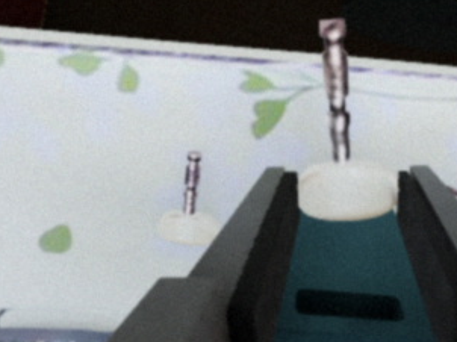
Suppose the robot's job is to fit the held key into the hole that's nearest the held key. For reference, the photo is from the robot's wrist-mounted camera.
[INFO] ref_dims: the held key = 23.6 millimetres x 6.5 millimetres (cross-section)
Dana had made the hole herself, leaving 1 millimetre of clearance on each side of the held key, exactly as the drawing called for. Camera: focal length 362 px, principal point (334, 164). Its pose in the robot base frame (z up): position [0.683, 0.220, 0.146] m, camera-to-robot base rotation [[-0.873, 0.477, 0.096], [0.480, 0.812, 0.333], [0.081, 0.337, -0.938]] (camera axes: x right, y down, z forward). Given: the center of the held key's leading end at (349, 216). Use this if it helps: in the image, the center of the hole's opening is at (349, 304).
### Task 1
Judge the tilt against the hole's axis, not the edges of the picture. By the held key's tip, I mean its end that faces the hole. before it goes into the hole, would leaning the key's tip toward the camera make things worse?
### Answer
no
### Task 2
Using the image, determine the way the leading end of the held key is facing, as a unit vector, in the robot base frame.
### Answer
[0.42, 0.91, 0.00]
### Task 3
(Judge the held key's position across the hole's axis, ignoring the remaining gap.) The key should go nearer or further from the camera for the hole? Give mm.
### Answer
Nearer, 7 mm.
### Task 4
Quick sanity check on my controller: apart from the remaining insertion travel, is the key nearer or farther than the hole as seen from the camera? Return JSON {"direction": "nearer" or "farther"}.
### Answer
{"direction": "farther"}
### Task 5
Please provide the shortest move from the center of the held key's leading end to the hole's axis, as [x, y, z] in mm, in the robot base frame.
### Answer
[-1.7, 1.3, 8.1]
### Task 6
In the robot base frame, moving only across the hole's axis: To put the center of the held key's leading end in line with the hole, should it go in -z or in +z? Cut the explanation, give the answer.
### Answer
+z
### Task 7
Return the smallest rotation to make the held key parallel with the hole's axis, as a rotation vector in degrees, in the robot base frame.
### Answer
[0, 0, -13]
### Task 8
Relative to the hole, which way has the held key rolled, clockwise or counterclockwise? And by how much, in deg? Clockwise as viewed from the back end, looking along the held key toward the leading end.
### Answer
5° clockwise
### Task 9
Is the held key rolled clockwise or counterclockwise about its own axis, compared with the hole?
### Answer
Clockwise
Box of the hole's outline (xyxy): [294, 288, 406, 321]
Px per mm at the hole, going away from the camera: 2.9
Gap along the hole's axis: 19 mm
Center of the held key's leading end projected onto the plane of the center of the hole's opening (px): (337, 281)
